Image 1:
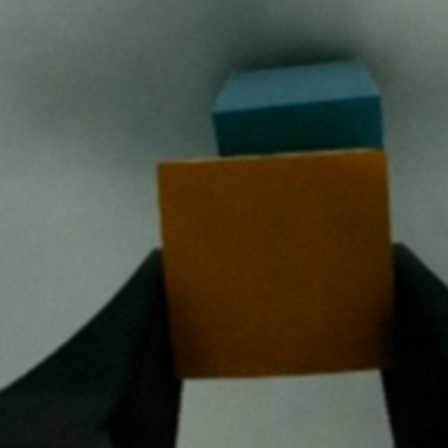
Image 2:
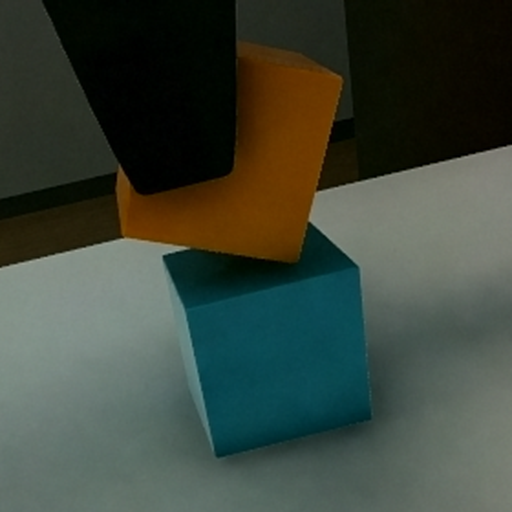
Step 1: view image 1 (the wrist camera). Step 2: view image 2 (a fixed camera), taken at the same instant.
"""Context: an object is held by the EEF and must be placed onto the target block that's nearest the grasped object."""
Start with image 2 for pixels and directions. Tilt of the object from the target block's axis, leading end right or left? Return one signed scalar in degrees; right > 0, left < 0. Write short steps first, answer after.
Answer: Leading end at (200, 225)
10 mm back along its center line: (208, 183)
If it were straight, that would be at (193, 183)
The difference has a component of 15.3 px right
At about 4.25 px/mm, that's 15.3 / 4.25 = 3.6 mm
Its tail end leans asin(3.6 / 10) = 21° that way, so its leading end points left
=> -21
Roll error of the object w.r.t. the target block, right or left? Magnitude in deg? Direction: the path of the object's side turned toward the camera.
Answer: 3° left
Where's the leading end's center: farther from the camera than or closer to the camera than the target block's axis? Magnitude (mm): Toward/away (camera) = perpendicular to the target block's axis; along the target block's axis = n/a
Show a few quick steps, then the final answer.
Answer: Image 2: leading end at (200, 225), target block at (252, 259)
Image 1: leading end at (281, 236), target block at (304, 181)
Let g be the gap along the axis, d the offset away from image 2's camera, and s the offset to the right in image 2
s ≈ -10.9 mm
In image 2 it looks 10.0 mm out along the axis: 0.94 g + 0.33 d + 0.01 s = 10.0
In image 1 it looks -6.3 mm across the axis (right is positive): -1.0 d + 0.1 s = -6.3
Solving: g = 8.9 mm, d = 5.2 mm
=> 5.2 mm farther
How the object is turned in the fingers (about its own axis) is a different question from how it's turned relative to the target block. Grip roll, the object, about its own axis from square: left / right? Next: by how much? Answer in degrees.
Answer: 3° right
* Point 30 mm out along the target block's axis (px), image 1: (308, 243)
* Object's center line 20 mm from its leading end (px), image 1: (279, 251)
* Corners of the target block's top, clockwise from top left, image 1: (210, 112), (382, 94), (390, 242), (235, 258)
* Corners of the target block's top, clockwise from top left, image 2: (159, 253), (309, 218), (361, 265), (183, 308)
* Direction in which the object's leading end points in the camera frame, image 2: [-0.19, 0.85, 0.48]
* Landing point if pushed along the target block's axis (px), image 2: (207, 260)
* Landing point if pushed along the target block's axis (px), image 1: (281, 219)
